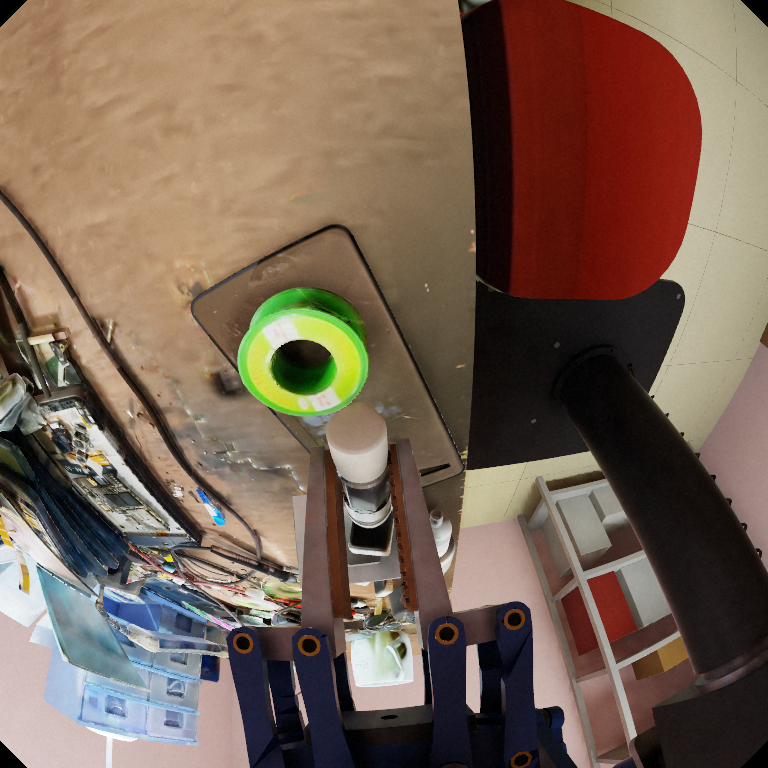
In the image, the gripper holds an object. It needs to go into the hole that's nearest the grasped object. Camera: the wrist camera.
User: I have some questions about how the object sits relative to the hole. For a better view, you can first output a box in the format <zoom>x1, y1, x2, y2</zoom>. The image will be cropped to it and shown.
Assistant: <zoom>310, 350, 570, 610</zoom>
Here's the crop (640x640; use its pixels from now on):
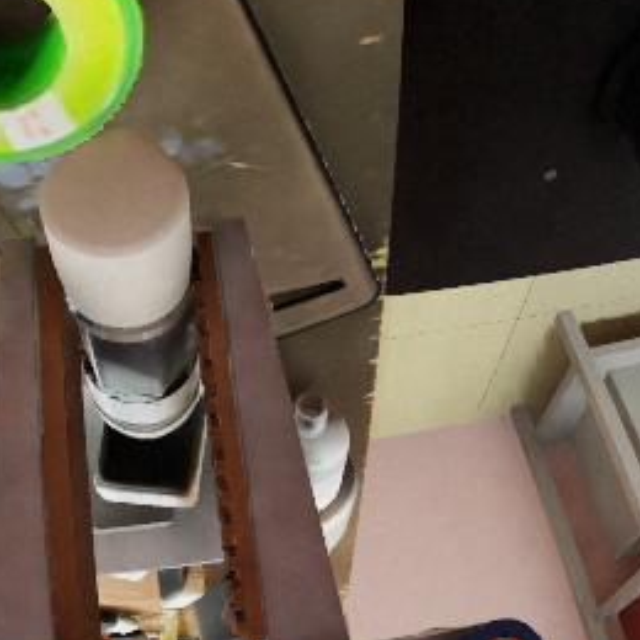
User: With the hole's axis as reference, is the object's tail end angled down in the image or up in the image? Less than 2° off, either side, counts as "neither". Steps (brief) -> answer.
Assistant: Leading end at [157, 443]
50 mm back along its center line: [133, 316]
If it were straight, that would be at [136, 421]
The difference has a component of 107.3 px up in the image
At about 7.24 px/mm, that's 107.3 / 7.24 = 14.8 mm
Its tail end leans asin(14.8 / 50) = 17° that way, so its leading end points down in the image
Answer: up
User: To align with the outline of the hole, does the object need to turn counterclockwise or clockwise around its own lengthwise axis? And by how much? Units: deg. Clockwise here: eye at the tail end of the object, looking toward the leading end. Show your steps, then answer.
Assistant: Across its leading end, its midline runs from [110, 438] to [205, 448]
Matched to the hole, that would run from [109, 449] to [205, 437]
So it's rolled about 14° clockwise
Answer: counterclockwise, 14°
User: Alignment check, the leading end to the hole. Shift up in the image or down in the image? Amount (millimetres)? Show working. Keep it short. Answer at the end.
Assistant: Leading end at [157, 443], hole at [110, 457]
Gap along the axis ≈ 6.9 mm
Pushed straight in, it lands at [159, 445]
Its miss has a component of 12.0 px up in the image
Scale that way ≈ 5.03 px/mm
Offset = 12.0 / 5.03 = 2.4 mm
Answer: down, 2.4 mm
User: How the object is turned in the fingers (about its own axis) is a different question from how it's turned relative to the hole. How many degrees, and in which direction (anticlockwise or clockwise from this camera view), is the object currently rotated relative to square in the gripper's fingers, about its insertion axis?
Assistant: 13°, clockwise
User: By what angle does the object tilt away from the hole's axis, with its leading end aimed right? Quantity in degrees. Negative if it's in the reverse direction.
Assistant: 1
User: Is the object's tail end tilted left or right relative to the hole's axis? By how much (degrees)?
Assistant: left, 1°
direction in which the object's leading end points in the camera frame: [0.04, 0.69, 0.72]
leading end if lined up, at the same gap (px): [107, 455]
